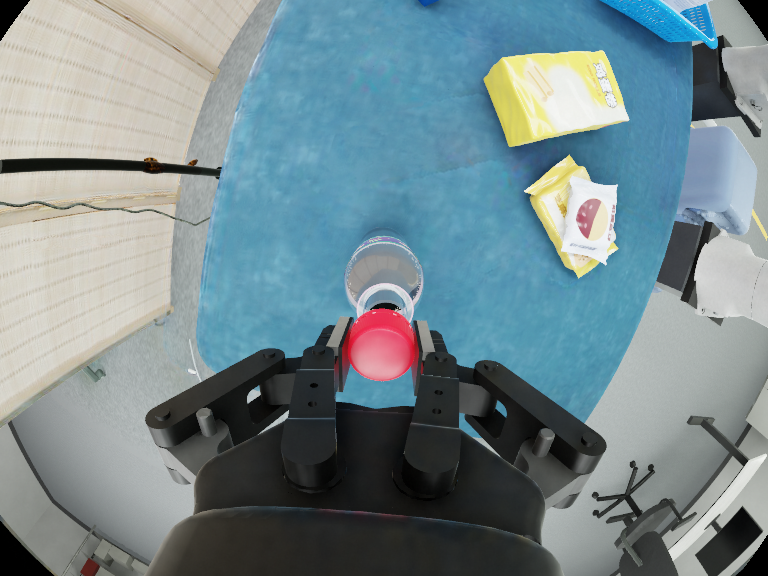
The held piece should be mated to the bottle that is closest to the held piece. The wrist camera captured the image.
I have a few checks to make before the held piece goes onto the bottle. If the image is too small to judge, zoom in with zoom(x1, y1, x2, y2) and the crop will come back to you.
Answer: zoom(330, 260, 430, 360)
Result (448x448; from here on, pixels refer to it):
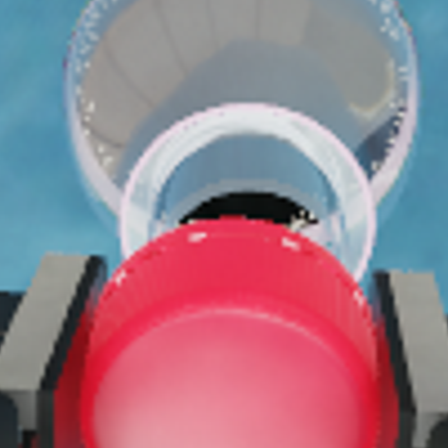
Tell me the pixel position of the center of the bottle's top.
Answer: (249, 276)
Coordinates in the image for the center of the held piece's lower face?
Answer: (233, 346)
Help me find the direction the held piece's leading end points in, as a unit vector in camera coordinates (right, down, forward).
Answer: [0.02, -0.35, 0.94]
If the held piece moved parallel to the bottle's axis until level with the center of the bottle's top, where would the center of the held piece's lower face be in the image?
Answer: (232, 287)
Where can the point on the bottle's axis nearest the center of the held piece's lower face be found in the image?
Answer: (251, 334)
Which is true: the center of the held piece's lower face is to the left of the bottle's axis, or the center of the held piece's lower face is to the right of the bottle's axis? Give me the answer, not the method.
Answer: Left
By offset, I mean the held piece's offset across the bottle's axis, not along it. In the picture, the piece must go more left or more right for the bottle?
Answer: More right
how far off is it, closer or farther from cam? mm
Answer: farther, 1 mm
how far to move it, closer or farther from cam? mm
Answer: closer, 1 mm
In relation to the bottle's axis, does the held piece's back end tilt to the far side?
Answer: Yes
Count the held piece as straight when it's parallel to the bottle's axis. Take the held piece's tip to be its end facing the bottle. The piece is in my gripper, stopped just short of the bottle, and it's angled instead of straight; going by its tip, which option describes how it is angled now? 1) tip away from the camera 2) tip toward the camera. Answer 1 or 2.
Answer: 2
